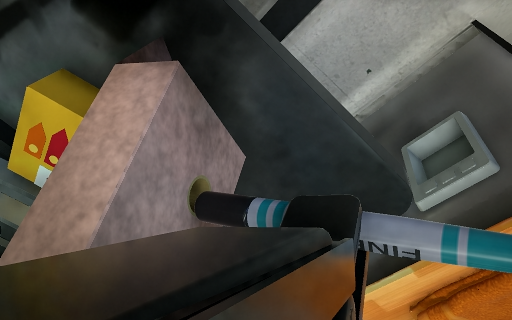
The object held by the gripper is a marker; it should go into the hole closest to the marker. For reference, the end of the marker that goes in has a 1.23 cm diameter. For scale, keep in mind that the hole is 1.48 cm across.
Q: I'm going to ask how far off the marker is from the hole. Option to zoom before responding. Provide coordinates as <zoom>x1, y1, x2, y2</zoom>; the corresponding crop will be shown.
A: <zoom>150, 110, 330, 290</zoom>
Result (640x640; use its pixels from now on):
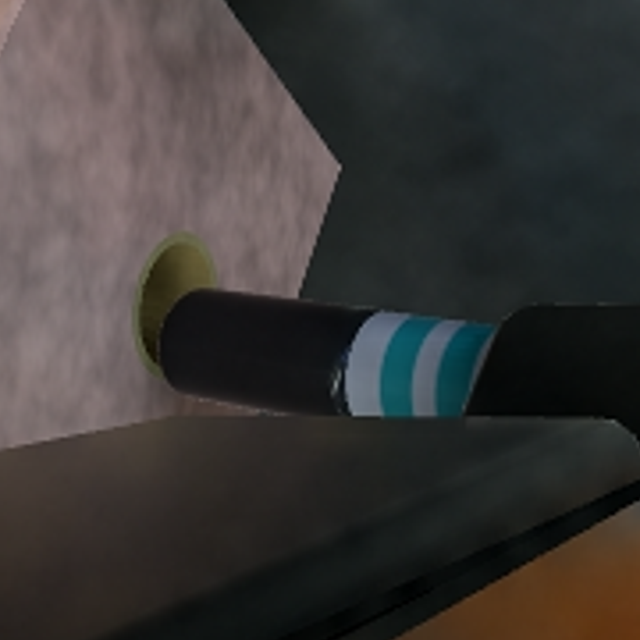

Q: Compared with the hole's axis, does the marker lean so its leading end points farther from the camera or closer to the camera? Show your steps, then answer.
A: If it were straight, the marker would be seen about 57° from end-on
It's seen about 48° from end-on
Its tail end leans 57 - 48 = 9° closer to the camera, so its leading end points farther from the camera
=> Farther

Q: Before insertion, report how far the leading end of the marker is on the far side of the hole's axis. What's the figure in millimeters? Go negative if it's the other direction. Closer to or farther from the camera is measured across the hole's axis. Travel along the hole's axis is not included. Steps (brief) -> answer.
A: Leading end at [188, 340], hole at [177, 305]
Gap along the axis ≈ 5.1 mm
Pushed straight in, it lands at [151, 335]
Its miss has a component of 20.7 px closer to the camera
Scale that way ≈ 4.89 px/mm
Offset = 20.7 / 4.89 = 4.2 mm
=> -4.2
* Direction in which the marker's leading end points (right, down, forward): [-0.83, -0.04, 0.56]
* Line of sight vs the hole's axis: 56°
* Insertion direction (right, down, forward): [-0.90, -0.07, 0.43]
